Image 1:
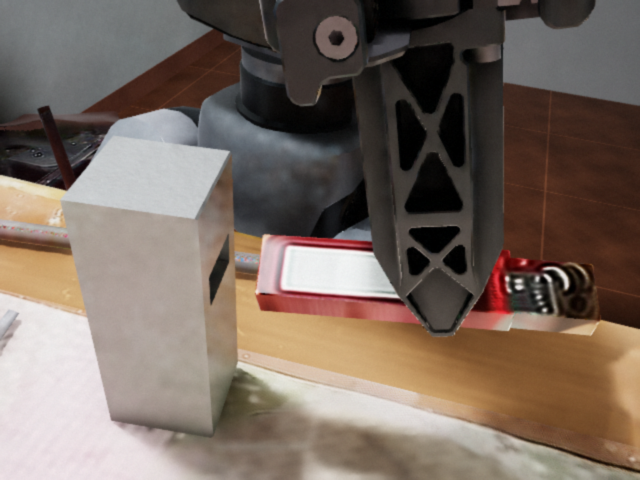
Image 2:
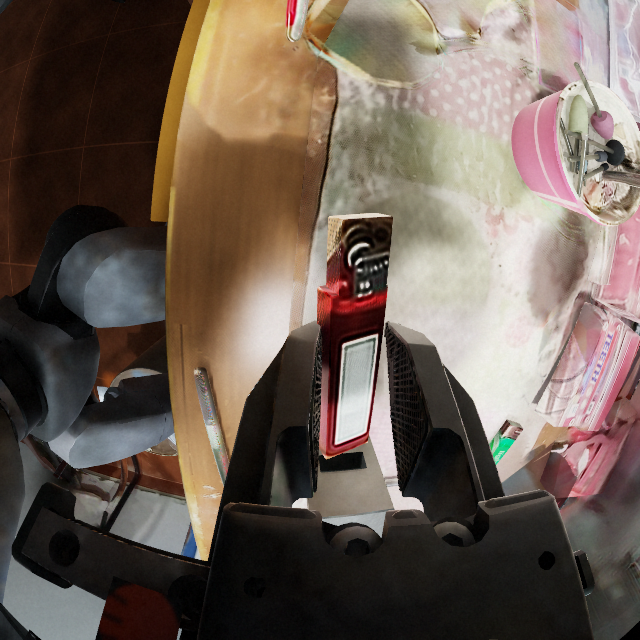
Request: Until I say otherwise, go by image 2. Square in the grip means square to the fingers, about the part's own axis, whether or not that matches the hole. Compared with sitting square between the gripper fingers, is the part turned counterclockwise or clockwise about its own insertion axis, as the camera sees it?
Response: Counterclockwise
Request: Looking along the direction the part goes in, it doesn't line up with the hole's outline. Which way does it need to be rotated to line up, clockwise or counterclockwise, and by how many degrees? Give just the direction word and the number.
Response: clockwise 19
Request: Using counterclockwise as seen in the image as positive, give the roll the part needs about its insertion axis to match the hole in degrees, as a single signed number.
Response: -19
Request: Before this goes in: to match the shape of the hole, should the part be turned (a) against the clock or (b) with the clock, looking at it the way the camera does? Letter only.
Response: b
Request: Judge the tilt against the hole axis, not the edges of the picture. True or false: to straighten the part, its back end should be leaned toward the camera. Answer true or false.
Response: false
